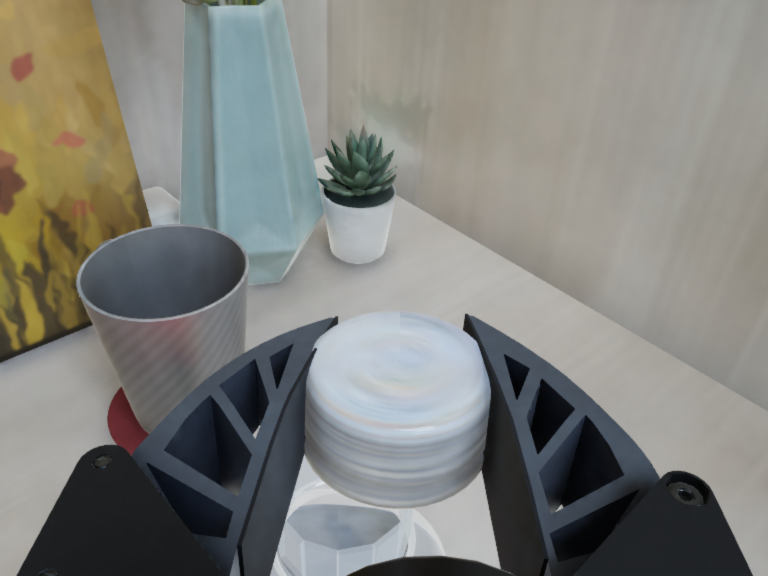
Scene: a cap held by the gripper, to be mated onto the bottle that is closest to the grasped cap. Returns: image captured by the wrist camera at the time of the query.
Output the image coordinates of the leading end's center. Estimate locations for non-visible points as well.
(394, 434)
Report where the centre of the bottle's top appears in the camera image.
(343, 490)
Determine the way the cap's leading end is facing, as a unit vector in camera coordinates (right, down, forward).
[-0.04, 0.83, 0.55]
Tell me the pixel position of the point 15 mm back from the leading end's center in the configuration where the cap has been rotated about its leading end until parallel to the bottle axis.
(398, 386)
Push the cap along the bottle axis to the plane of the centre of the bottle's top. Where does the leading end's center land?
(389, 508)
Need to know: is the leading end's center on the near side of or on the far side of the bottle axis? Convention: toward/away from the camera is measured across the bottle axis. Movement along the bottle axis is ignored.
Near side
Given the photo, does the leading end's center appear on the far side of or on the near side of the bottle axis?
Near side
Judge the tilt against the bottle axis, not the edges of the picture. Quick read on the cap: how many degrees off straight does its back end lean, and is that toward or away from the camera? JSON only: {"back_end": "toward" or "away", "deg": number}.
{"back_end": "away", "deg": 4}
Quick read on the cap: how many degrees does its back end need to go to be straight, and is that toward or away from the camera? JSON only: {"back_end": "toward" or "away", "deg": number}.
{"back_end": "toward", "deg": 4}
